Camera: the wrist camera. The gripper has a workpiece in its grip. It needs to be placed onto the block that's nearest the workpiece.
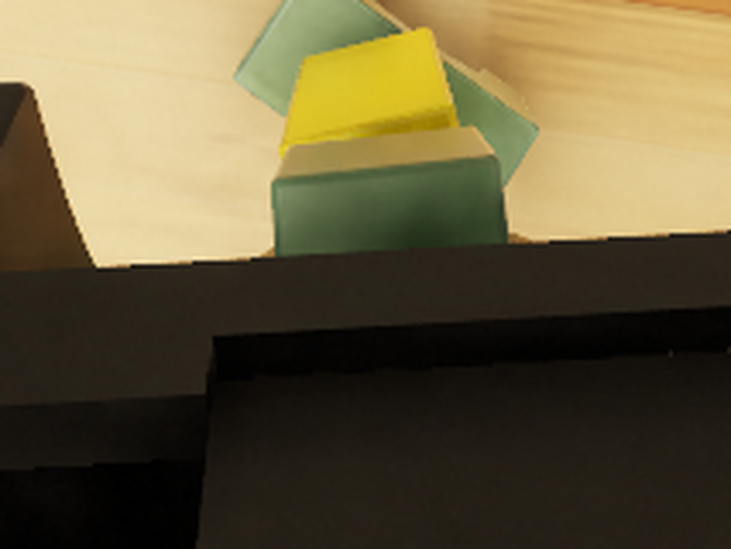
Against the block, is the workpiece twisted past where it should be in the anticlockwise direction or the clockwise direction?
clockwise

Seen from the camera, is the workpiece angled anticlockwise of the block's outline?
No

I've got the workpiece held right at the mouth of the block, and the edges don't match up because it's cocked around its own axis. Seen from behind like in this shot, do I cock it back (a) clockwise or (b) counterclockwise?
b

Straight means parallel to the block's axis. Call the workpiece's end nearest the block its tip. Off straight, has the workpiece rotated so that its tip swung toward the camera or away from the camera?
Away from the camera

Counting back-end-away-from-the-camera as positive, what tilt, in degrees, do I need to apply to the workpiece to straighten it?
9 degrees
